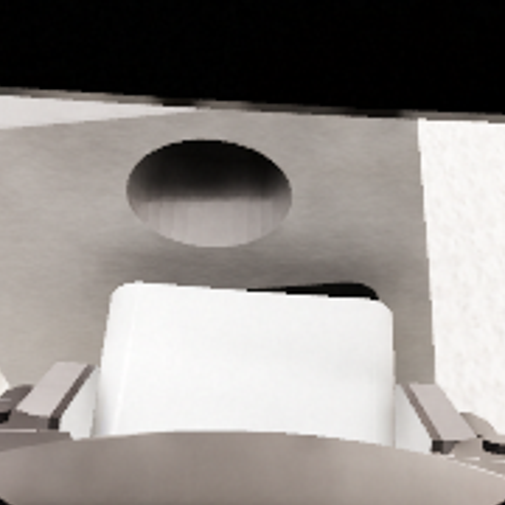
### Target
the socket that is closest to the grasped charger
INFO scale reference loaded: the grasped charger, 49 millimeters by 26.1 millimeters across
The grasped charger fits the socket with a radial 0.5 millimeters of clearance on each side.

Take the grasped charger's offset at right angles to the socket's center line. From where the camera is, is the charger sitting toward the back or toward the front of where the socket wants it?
front
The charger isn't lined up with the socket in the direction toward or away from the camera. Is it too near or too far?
Too near
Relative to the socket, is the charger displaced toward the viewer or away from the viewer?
Toward the viewer
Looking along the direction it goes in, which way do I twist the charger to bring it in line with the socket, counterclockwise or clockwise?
Twist it 13.3° counterclockwise.
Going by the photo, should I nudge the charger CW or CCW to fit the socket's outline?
Nudge it 13.3° CCW.
